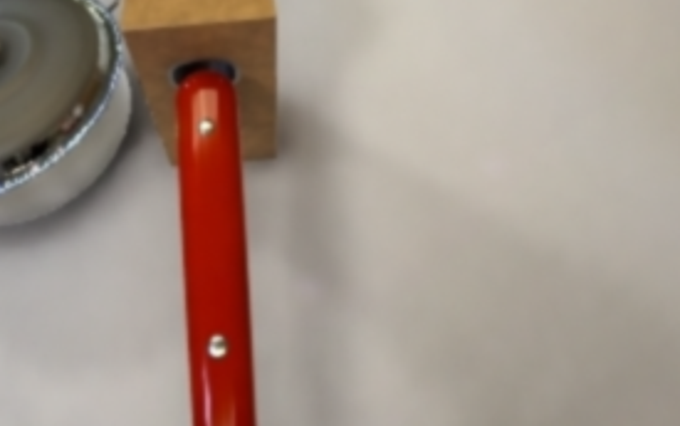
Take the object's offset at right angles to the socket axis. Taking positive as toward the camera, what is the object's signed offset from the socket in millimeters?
+3.7 mm
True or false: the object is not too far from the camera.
True
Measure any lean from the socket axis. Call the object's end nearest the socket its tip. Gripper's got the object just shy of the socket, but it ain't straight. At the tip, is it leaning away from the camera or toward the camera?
Toward
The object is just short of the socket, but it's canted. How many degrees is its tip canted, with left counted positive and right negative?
+2°
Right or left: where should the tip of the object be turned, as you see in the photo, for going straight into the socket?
right
